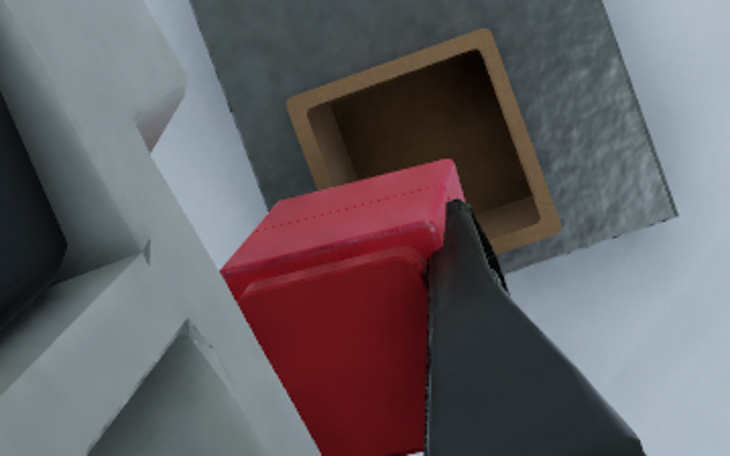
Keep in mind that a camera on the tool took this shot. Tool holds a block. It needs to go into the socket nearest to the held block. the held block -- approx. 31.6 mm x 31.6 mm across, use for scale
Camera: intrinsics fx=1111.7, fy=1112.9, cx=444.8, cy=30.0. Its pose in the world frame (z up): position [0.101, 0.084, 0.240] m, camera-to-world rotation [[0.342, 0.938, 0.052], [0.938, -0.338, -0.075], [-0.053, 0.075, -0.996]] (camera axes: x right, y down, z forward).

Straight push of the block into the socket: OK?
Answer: No. Swing the block's back end 2° up in the image, pivoting on its leading end. Roll it 5° counterclockwise, as seen from its back end. Move the block 4.3 mm right and 12.9 mm up in the image. Then guide it straight in.

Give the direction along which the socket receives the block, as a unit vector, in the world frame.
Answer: [0.00, 0.00, -1.00]

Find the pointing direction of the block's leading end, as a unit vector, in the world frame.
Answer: [-0.03, 0.04, -1.00]

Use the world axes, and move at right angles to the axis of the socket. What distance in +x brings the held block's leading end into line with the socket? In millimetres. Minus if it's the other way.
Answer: -10.7

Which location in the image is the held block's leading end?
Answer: (387, 268)

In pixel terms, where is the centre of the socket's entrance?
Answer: (423, 165)

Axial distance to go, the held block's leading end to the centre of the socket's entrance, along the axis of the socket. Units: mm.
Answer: Unclear when looking along the axis: about 9 to 31 mm. A side view would help.

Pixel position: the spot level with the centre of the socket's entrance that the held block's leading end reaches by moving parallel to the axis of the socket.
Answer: (400, 232)
